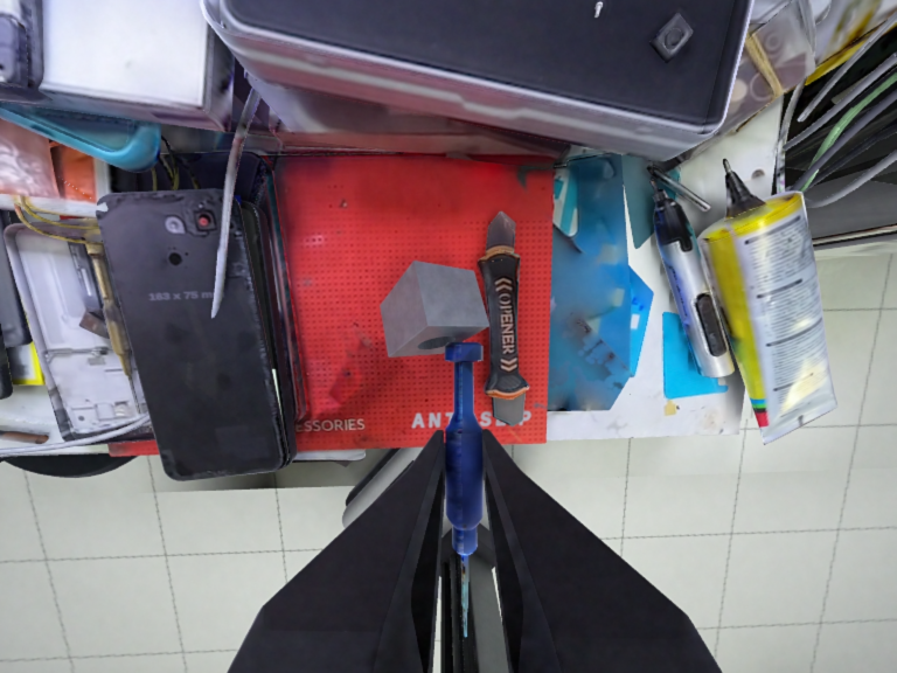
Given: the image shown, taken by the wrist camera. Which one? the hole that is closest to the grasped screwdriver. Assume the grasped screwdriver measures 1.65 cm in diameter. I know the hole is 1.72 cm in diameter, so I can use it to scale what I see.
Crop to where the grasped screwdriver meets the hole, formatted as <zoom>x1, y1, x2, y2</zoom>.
<zoom>340, 310, 560, 530</zoom>
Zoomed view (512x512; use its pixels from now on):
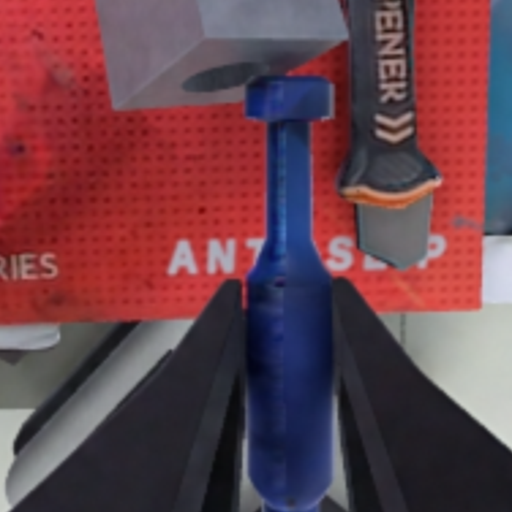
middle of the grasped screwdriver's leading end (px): (288, 77)
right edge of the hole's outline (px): (269, 67)
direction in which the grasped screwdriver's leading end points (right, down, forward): [0.00, -1.00, 0.09]
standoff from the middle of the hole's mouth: 0.0032 m
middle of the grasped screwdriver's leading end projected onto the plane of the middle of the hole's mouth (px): (284, 61)

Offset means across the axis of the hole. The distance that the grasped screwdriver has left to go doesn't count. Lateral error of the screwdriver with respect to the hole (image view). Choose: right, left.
Right

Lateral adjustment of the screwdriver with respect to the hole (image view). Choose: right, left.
Left

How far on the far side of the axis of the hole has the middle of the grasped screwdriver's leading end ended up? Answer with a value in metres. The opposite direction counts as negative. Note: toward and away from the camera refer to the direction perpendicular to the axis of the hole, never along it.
-0.0019

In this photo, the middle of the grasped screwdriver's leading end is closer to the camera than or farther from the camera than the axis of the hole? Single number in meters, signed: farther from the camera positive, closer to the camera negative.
-0.0019

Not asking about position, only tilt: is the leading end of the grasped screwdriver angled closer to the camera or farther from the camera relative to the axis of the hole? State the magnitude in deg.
closer, 11 degrees

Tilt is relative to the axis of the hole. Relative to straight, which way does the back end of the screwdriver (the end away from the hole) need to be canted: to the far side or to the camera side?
Camera side

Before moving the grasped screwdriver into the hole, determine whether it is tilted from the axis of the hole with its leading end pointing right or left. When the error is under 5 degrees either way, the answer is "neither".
right

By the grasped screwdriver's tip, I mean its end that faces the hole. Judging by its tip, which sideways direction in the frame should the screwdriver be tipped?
Left
